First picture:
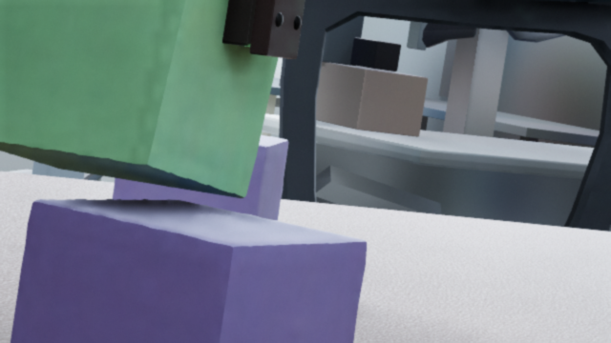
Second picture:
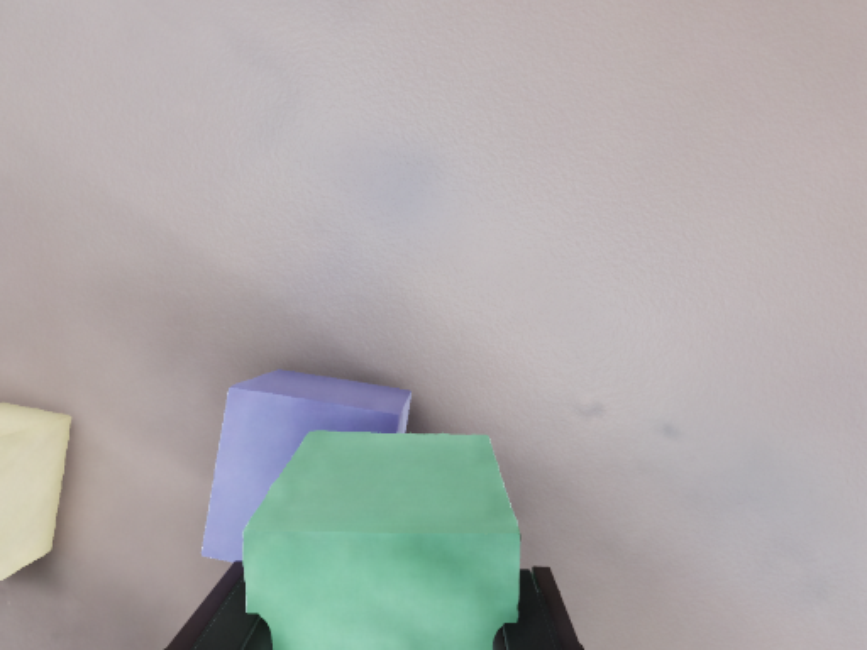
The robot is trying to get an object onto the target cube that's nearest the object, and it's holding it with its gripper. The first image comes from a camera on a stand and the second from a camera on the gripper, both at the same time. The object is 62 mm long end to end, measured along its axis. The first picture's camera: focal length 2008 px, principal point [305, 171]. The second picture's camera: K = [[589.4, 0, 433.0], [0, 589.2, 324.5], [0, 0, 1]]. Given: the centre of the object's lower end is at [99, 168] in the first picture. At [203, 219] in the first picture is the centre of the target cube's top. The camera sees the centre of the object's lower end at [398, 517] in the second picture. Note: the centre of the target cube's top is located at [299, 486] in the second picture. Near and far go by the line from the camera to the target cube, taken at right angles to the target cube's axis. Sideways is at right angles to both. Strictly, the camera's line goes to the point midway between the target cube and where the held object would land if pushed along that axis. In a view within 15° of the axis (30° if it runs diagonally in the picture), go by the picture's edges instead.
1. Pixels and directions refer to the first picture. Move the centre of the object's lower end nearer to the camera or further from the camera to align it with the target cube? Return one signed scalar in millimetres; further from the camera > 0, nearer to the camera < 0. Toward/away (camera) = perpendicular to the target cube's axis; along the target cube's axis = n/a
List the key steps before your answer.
The first picture: leading end at [99, 168], target cube at [203, 219]
The second picture: leading end at [398, 517], target cube at [299, 486]
Let g be the gap along the axis, d the offset away from the first picture's camera, and s the offset to the right in the first picture
s ≈ -26.9 mm
In the first picture it looks 8.9 mm out along the axis: 0.99 g + 0.1 d = 8.9
In the second picture it looks 31.1 mm across the axis (right is positive): 0.91 d - 0.41 s = 31.1
Solving: g = 6.8 mm, d = 22.1 mm
=> -22.1
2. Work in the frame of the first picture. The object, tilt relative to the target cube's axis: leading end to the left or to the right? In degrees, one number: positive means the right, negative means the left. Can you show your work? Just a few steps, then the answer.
Leading end at [99, 168]
30 mm back along its center line: [122, 52]
If it were straight, that would be at [116, 50]
The difference has a component of 6.1 px to the right
At about 4.0 px/mm, that's 6.1 / 4.0 = 1.5 mm
Its rear end leans asin(1.5 / 30) = 3° that way, so its leading end points to the left
=> -3
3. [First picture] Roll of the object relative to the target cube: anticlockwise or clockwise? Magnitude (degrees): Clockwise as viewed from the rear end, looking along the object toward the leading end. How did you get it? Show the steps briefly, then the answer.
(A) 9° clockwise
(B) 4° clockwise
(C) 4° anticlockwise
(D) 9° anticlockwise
Across its leading end, its midline runs from [2, 152] to [200, 185]
Matched to the target cube, that would run from [12, 155] to [192, 182]
So it's rolled about 9° anticlockwise
=> D
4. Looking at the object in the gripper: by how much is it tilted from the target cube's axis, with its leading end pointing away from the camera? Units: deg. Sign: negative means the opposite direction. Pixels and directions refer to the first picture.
-8
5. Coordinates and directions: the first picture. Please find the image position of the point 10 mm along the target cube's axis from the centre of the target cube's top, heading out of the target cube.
[209, 178]
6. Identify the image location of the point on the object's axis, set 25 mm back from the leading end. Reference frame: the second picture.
[393, 561]
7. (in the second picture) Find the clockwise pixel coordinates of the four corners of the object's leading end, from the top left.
[308, 429], [489, 431], [484, 600], [312, 598]
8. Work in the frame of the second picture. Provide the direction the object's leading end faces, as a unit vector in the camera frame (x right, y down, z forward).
[0.00, -0.18, 0.98]
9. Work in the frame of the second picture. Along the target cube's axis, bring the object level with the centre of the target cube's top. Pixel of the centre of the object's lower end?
[400, 510]
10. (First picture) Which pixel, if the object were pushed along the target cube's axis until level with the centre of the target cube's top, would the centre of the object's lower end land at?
[96, 195]
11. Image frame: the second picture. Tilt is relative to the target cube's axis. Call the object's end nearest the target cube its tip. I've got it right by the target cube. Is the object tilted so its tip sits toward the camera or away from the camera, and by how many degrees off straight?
Tip toward the camera, 7°
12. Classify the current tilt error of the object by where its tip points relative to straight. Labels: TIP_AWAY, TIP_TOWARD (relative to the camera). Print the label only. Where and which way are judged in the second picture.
TIP_TOWARD
